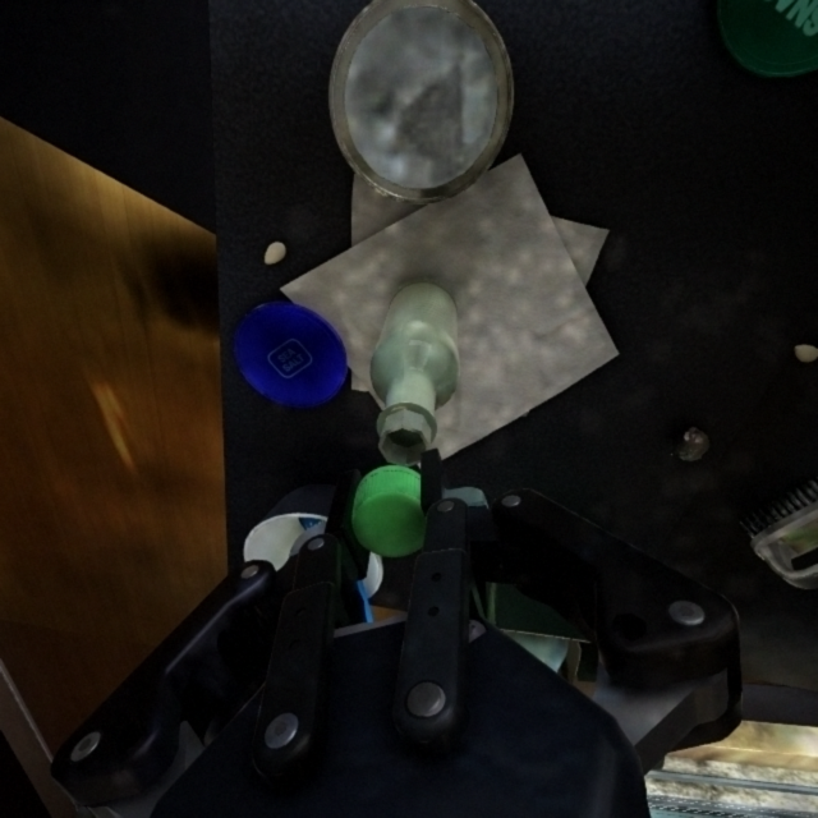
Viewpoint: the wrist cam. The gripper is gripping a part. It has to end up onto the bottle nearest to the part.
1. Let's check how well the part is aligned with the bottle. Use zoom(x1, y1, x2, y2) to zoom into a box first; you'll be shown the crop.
zoom(280, 350, 500, 570)
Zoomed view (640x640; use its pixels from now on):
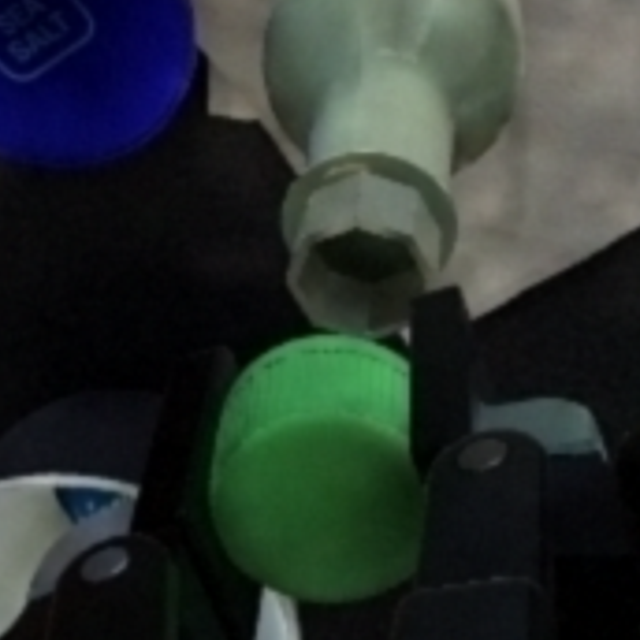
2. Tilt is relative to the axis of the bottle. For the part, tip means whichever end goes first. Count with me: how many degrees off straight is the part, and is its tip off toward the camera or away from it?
11 degrees, away from the camera.
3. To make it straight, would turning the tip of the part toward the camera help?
Yes
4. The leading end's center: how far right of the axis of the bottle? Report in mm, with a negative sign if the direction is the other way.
-0.7
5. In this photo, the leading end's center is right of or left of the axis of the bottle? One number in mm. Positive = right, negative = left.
-0.7
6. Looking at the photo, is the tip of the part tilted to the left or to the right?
To the left.
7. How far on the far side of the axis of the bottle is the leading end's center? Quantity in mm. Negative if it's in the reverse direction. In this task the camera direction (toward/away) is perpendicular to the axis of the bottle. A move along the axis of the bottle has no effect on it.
-2.6
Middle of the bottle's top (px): (361, 281)
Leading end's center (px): (331, 432)
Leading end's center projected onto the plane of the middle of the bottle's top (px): (359, 265)
